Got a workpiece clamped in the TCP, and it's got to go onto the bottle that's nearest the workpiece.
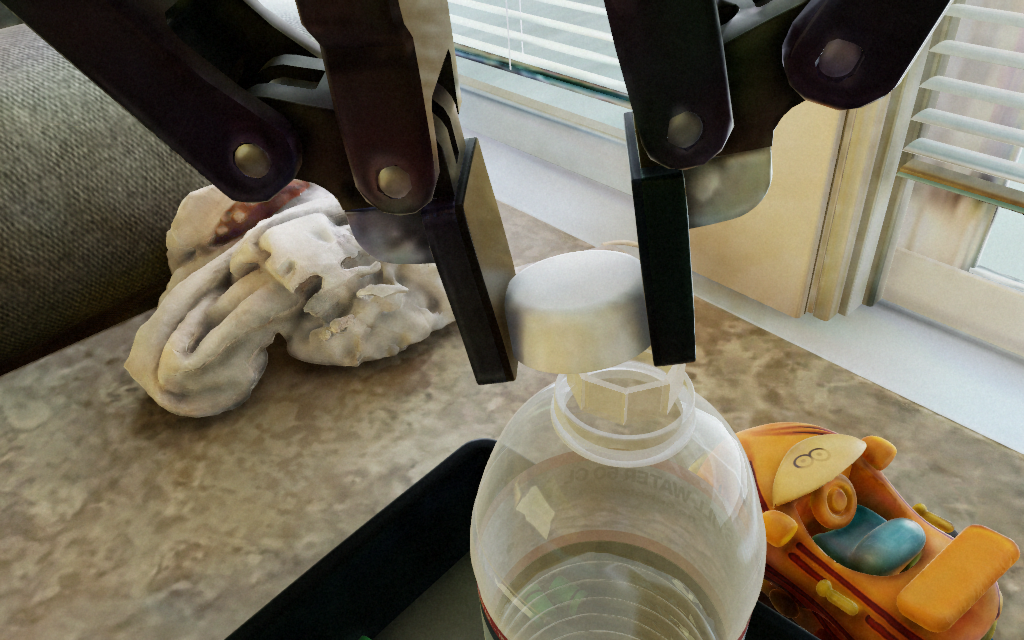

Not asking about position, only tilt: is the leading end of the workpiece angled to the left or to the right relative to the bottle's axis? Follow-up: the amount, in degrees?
right, 10 degrees
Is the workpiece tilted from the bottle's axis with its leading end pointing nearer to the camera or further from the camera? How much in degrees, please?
nearer, 9 degrees
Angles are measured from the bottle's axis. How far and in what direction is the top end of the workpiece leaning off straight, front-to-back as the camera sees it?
9° away from the camera
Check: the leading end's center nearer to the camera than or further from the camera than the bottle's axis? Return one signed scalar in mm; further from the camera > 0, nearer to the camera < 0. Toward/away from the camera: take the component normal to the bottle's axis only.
-2.1
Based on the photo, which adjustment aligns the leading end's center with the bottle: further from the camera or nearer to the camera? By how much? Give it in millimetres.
further, 2.1 mm
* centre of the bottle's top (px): (626, 353)
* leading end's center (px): (584, 333)
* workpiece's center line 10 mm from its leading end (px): (575, 283)
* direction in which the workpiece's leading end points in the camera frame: [0.19, 0.87, 0.45]
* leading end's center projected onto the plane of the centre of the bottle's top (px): (583, 358)
